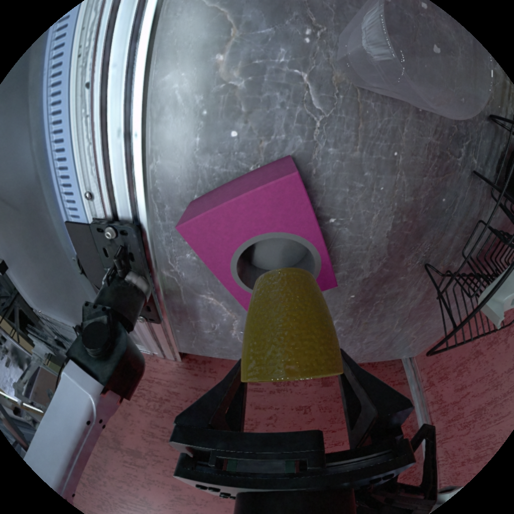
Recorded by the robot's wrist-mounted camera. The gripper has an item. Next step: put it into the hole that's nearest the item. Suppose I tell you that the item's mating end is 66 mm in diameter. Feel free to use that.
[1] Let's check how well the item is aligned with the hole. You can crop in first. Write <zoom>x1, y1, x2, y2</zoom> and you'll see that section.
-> <zoom>190, 200, 390, 400</zoom>
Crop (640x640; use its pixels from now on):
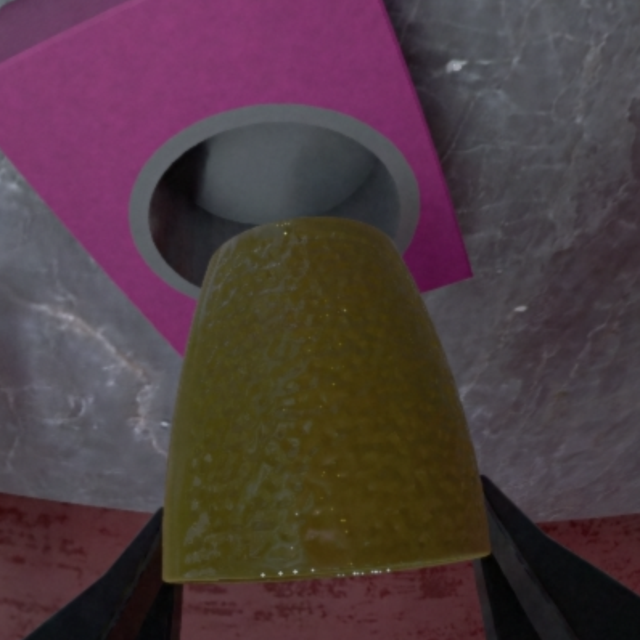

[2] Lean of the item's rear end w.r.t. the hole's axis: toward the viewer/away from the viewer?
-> away

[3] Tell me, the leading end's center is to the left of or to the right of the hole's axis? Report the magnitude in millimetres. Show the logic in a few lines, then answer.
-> Leading end at [303, 263], hole at [275, 224]
Gap along the axis ≈ 14.9 mm
Pushed straight in, it lands at [299, 224]
Its miss has a component of 23.8 px to the right
Scale that way ≈ 3.6 px/mm
Offset = 23.8 / 3.6 = 6.6 mm
=> 6.6 mm right

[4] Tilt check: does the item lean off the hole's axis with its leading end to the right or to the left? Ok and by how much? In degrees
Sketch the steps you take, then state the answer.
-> Leading end at [303, 263]
50 mm back along its center line: [319, 451]
If it were straight, that would be at [317, 433]
The difference has a component of 2.1 px to the right
At about 4.46 px/mm, that's 2.1 / 4.46 = 0.5 mm
Its rear end leans asin(0.5 / 50) = 1° that way, so its leading end points to the left
=> 1 degree left

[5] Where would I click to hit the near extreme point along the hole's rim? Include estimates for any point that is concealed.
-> [264, 122]

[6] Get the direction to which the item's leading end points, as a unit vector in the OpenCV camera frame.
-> [-0.02, -0.82, 0.57]

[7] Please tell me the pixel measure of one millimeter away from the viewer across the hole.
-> 2.6

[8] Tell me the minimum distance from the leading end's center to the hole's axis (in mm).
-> 6.6
